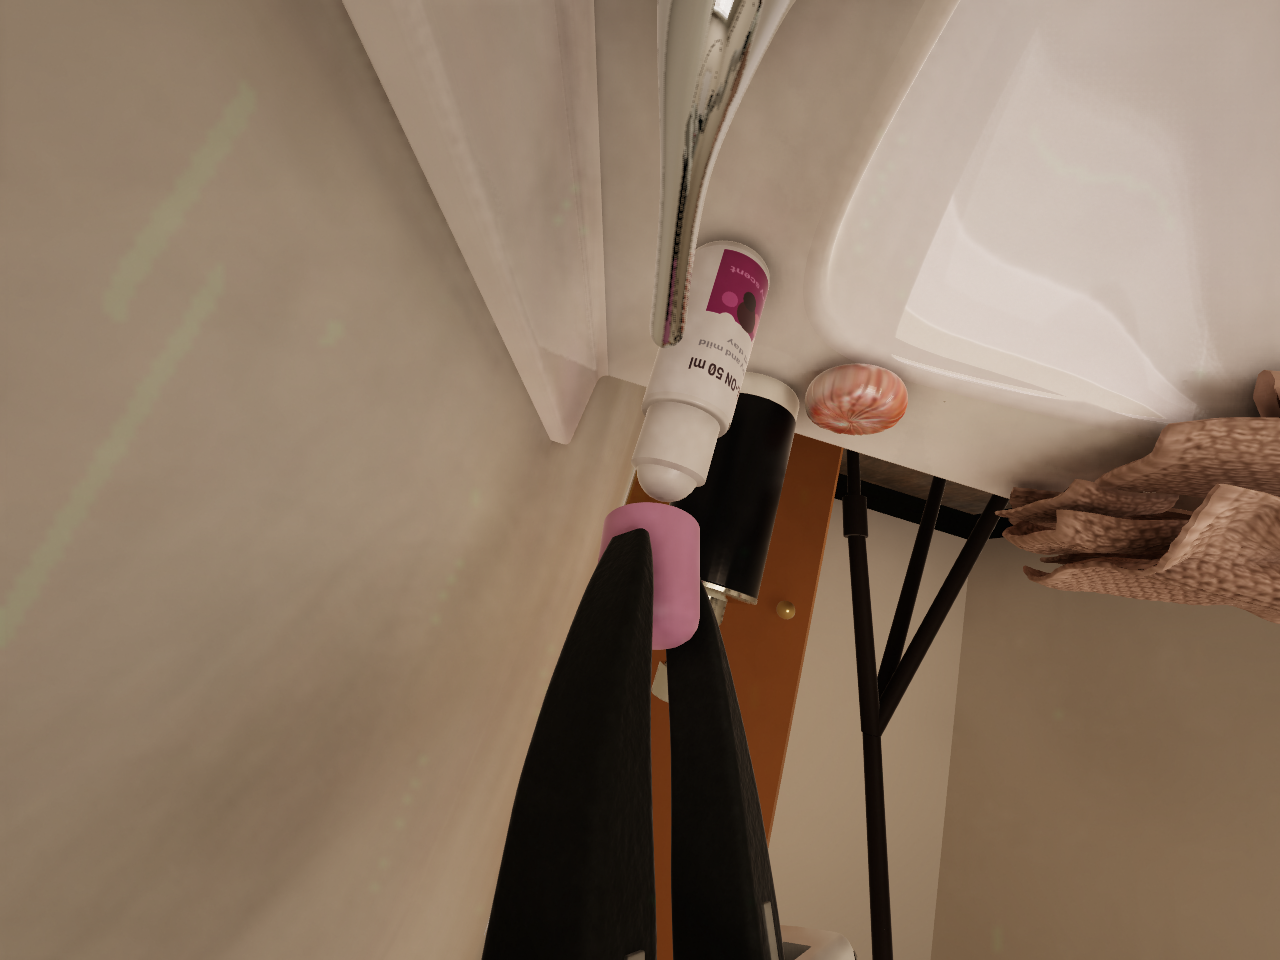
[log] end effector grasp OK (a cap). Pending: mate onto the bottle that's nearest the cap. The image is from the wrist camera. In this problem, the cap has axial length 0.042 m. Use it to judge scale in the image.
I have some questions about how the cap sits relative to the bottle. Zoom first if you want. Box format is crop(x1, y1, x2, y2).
crop(600, 440, 740, 580)
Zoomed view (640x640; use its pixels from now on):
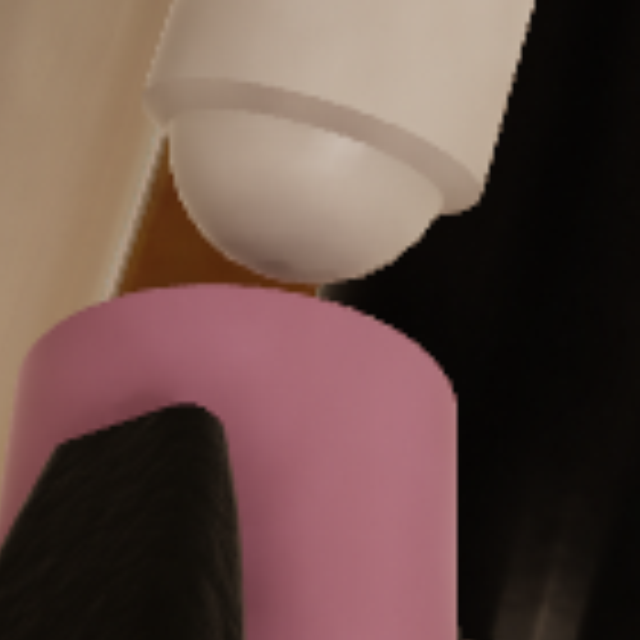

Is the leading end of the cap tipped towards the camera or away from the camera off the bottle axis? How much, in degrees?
Away, 23 degrees

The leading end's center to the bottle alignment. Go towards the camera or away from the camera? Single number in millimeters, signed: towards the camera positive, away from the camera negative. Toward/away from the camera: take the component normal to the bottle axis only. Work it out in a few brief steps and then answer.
Leading end at (235, 407), bottle at (272, 273)
Gap along the axis ≈ 11.7 mm
Pushed straight on, it lands at (274, 275)
Its miss has a component of 1.1 px away from the camera
Scale that way ≈ 2.47 px/mm
Offset = 1.1 / 2.47 = 0.4 mm
Answer: 0.4

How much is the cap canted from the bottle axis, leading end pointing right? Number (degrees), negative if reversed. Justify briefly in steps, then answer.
Leading end at (235, 407)
10 mm back along its center line: (227, 514)
If it were straight, that would be at (200, 523)
The difference has a component of 23.1 px right
At about 12.33 px/mm, that's 23.1 / 12.33 = 1.9 mm
Its tail end leans asin(1.9 / 10) = 11° that way, so its leading end points left
Answer: -11

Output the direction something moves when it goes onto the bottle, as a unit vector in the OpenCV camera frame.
[0.29, -0.93, 0.24]

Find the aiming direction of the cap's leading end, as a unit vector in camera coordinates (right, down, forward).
[0.08, -0.79, 0.61]

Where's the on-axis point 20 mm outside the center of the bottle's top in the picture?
(203, 501)
